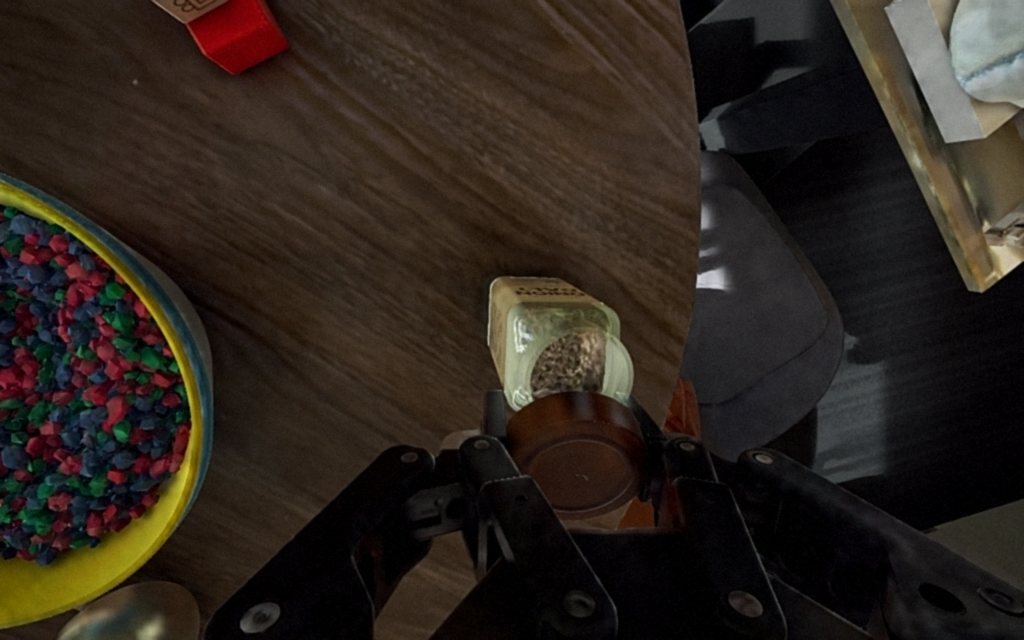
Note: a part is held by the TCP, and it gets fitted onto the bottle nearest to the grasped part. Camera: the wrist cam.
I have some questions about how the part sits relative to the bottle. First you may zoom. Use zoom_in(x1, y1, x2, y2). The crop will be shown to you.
zoom_in(450, 300, 740, 590)
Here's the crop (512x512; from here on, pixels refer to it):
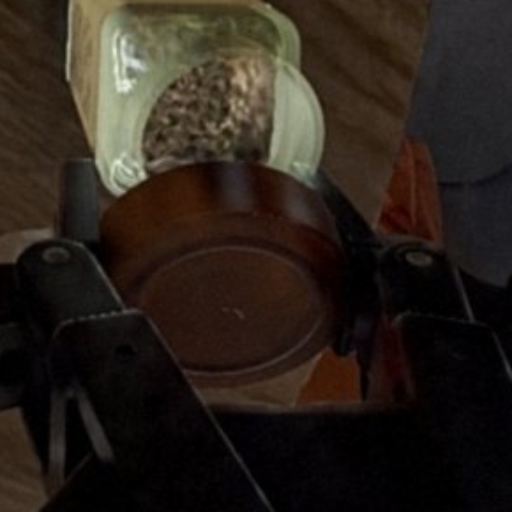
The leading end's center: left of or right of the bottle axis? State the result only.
left
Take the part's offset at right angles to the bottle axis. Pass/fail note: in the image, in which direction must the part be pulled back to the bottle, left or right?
Right
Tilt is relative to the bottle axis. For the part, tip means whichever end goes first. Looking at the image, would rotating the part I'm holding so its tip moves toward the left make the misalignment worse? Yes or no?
No
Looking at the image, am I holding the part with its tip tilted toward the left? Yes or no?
No
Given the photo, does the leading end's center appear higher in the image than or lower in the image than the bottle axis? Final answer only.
lower
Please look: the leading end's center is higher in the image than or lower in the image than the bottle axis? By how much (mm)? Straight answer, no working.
lower, 15.8 mm
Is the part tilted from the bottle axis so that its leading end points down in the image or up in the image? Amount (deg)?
up, 18°
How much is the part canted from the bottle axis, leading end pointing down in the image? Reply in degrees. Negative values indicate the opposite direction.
-18
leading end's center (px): (212, 255)
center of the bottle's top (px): (229, 143)
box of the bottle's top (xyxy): [132, 48, 324, 235]
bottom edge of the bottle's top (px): (225, 235)
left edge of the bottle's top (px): (130, 149)
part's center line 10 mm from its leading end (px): (221, 300)
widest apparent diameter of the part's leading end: 250 px
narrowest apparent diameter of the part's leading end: 174 px
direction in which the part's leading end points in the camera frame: [-0.04, -0.53, 0.85]
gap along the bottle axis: 13.7 mm
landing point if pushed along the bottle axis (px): (194, 220)
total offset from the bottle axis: 17.1 mm
